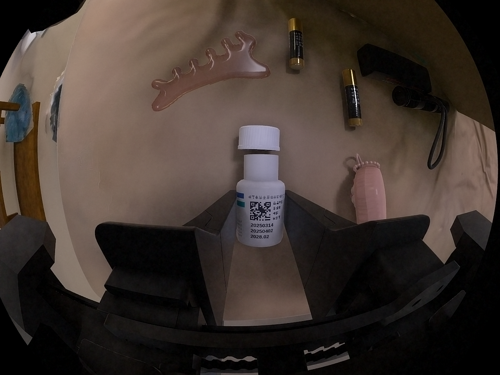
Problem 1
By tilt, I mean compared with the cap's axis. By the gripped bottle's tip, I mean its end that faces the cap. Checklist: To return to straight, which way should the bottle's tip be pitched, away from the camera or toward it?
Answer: The tip should be pitched 4° toward the camera.

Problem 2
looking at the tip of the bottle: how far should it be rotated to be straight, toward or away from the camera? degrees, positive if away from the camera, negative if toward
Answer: -4°

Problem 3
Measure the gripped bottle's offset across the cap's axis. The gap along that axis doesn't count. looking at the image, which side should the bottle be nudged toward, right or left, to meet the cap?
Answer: left

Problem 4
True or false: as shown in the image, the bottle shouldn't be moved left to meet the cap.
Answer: False

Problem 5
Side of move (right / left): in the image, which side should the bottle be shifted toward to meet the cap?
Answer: Left

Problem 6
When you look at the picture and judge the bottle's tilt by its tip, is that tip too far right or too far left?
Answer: The tip is too far left.
